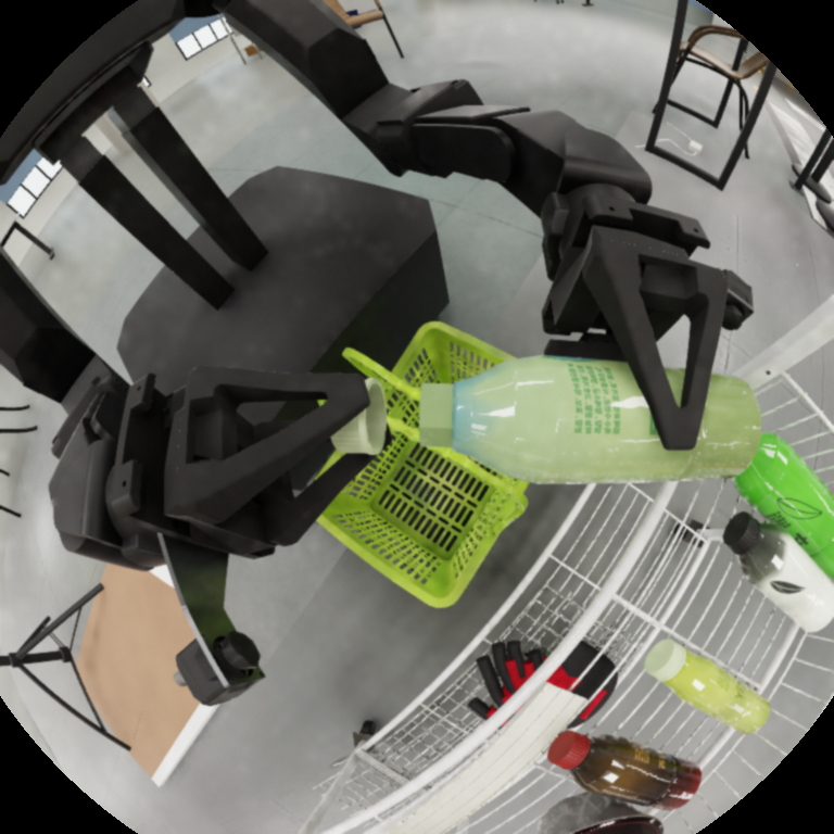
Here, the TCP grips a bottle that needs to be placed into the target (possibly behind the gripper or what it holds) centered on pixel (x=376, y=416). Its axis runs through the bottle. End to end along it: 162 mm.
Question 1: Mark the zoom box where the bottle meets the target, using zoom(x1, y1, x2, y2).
zoom(340, 250, 710, 620)
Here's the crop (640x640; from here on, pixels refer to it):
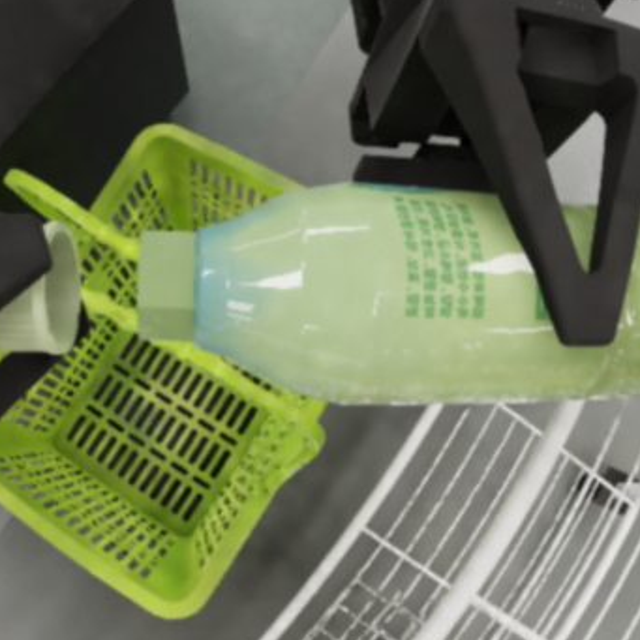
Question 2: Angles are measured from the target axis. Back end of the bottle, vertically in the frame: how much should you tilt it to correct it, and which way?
3°, up
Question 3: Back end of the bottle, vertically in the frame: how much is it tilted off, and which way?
3°, down
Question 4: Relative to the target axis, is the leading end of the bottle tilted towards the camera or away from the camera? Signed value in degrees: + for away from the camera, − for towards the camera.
-5
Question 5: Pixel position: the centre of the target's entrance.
(62, 287)
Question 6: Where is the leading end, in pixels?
(141, 286)
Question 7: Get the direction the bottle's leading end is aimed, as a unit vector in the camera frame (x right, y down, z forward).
[-1.00, -0.03, 0.09]
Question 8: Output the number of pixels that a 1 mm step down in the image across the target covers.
4.1
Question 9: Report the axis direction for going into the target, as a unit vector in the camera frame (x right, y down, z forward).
[-0.99, 0.02, 0.17]
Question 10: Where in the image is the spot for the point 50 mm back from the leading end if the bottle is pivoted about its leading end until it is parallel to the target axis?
(354, 282)
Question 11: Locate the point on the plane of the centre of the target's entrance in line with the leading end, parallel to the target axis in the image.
(62, 287)
